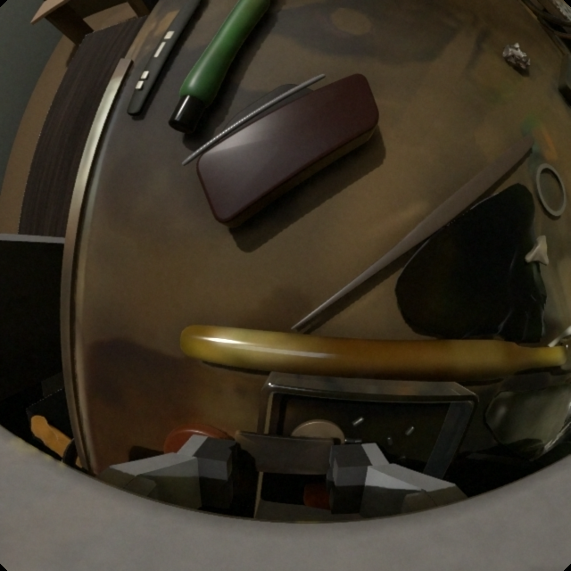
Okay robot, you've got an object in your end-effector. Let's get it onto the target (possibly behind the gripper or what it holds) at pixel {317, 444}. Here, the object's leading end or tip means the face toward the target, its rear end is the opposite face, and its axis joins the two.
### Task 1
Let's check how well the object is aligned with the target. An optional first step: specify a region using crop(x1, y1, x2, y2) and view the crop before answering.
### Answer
crop(160, 370, 350, 560)
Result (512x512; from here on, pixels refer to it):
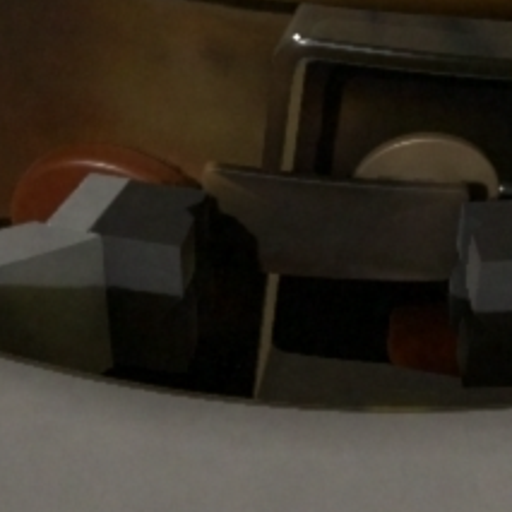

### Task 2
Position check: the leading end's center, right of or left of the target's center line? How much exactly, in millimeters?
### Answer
11 mm left

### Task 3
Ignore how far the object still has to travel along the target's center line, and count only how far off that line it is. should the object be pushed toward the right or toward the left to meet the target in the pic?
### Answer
toward the right

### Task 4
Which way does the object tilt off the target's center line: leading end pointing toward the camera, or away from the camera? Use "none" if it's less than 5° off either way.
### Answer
none

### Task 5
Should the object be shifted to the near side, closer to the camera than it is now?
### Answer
No

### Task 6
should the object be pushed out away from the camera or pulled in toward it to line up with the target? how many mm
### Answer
pushed out away from the camera, 4 mm

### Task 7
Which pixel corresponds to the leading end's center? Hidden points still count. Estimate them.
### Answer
[334, 221]

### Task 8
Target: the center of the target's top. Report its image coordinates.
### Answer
[424, 198]

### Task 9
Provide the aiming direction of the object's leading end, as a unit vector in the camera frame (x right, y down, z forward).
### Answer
[0.03, -0.07, 1.00]

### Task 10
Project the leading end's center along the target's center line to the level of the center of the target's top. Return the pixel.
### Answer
[339, 177]

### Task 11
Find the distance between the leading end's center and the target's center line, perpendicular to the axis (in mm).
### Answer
12
